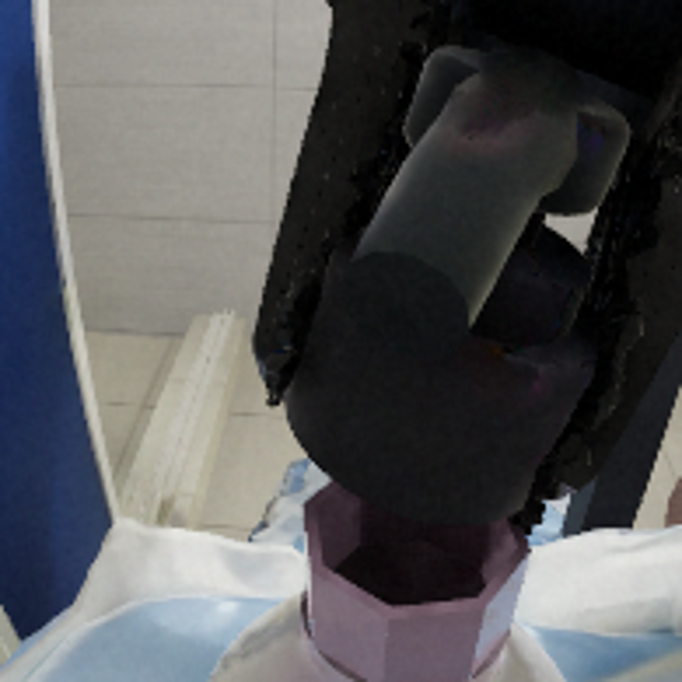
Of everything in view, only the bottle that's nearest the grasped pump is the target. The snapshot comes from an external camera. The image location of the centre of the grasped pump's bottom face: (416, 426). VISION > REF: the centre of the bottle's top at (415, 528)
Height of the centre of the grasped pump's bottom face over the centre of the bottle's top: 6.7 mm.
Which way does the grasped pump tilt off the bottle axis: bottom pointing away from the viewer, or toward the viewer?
Toward

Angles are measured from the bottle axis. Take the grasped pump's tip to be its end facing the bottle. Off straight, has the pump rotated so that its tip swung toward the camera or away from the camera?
Toward the camera

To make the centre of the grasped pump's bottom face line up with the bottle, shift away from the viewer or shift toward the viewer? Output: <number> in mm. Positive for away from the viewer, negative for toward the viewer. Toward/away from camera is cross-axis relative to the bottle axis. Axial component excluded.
-9.4

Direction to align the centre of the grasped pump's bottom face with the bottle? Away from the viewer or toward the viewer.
Toward

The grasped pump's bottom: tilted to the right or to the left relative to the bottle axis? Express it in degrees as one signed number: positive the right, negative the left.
-13

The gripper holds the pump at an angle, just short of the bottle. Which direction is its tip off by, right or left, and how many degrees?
Left, 13 degrees

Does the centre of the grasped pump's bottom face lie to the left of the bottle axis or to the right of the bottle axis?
Left

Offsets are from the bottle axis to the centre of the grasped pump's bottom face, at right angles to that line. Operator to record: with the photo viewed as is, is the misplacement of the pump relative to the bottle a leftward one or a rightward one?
Leftward

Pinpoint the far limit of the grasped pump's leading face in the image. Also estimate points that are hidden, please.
(423, 356)

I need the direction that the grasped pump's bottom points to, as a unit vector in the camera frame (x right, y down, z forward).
[-0.32, 0.85, 0.42]

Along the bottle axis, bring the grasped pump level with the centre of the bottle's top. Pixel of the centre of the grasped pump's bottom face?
(412, 470)

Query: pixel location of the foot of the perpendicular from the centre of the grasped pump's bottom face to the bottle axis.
(420, 484)
